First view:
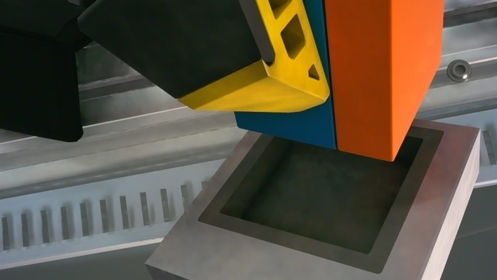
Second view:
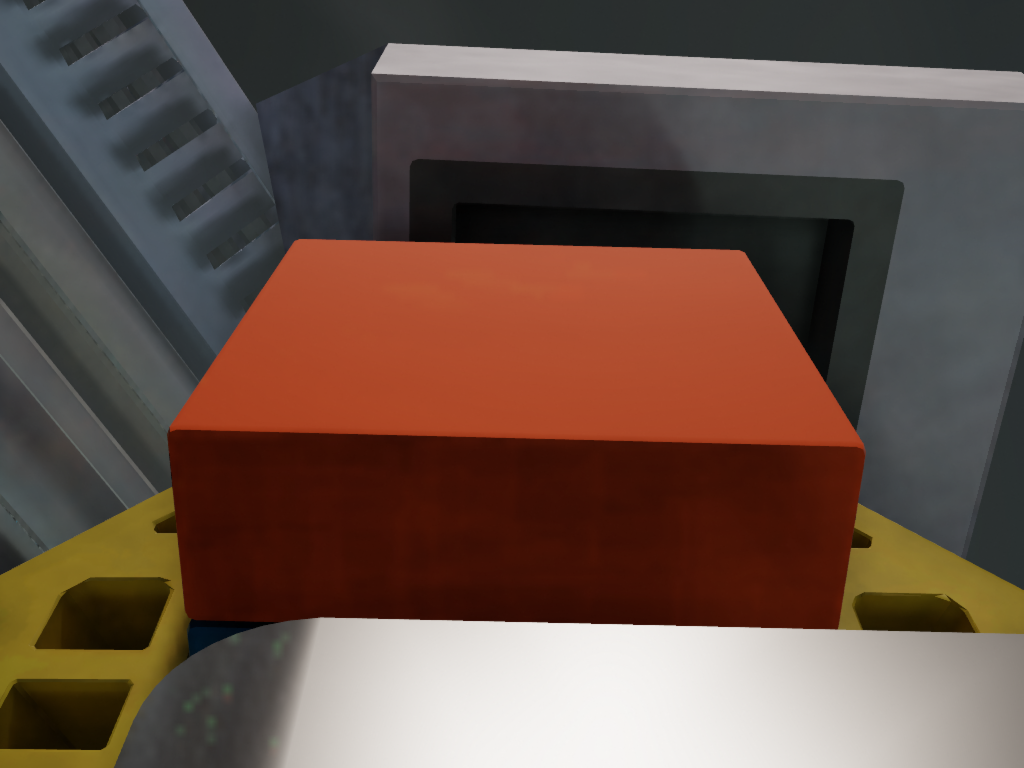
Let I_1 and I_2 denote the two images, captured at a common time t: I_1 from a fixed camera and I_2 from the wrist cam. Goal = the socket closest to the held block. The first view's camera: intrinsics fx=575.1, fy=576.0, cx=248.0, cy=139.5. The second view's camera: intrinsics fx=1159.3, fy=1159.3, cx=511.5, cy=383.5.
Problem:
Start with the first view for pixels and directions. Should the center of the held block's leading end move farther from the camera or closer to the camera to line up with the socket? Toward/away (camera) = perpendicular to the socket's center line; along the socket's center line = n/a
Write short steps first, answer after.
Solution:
The first view: leading end at (341,95), socket at (322,175)
The second view: leading end at (514,446), socket at (636,391)
Let g be the gap along the axis, d the offset away from the first view's camera, and s the offset to the right in the first view
s ≈ 11.4 mm
In the first view it looks 26.7 mm out along the axis: 0.73 g + 0.68 d - 0.03 s = 26.7
In the second view it looks -17.2 mm across the axis (right is positive): -0.97 d - 0.25 s = -17.2
Solving: g = 23.3 mm, d = 14.8 mm
So: Closer
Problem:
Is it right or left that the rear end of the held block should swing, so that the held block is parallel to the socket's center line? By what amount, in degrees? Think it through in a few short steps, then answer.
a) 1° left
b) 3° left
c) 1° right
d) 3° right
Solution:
Leading end at (341,95)
30 mm back along its center line: (335,20)
If it were straight, that would be at (329,20)
The difference has a component of 5.4 px right
At about 3.13 px/mm, that's 5.4 / 3.13 = 1.7 mm
Its rear end leans asin(1.7 / 30) = 3° that way, so its leading end points left
So: b
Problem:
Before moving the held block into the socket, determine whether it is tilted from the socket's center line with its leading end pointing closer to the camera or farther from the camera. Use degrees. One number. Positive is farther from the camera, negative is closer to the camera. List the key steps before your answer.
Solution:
Leading end at (341,95)
30 mm back along its center line: (335,20)
If it were straight, that would be at (329,20)
The difference has a component of 1.2 px closer to the camera
At about 1.48 px/mm, that's 1.2 / 1.48 = 0.8 mm
Its rear end leans asin(0.8 / 30) = 2° that way, so its leading end points farther from the camera
So: 2
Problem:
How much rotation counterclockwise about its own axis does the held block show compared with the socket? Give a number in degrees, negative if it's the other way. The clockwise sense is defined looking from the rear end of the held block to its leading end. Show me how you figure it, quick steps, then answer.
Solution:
Across its leading end, its midline runs from (272,83) to (419,108)
Matched to the socket, that would run from (272,82) to (418,109)
So it's rolled about 1° counterclockwise
So: 1
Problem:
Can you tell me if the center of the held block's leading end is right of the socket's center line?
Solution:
Yes
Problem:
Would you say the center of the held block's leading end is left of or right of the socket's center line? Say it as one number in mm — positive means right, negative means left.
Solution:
11.4
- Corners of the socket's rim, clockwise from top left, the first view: (288,116), (424,138), (368,254), (218,212)
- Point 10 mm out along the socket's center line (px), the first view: (318,154)
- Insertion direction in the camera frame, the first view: [0.22, 0.76, 0.61]
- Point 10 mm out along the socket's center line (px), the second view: (642,422)
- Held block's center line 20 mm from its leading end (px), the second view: (512,521)
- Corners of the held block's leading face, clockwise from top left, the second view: (293,236), (746,248), (706,628), (312,618)
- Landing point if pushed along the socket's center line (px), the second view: (515,370)
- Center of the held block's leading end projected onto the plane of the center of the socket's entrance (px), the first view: (348,144)
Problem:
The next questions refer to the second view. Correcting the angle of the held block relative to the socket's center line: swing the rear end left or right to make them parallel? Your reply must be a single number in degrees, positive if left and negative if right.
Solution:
0
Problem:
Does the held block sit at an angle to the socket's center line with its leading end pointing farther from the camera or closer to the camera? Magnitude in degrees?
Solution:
4° farther
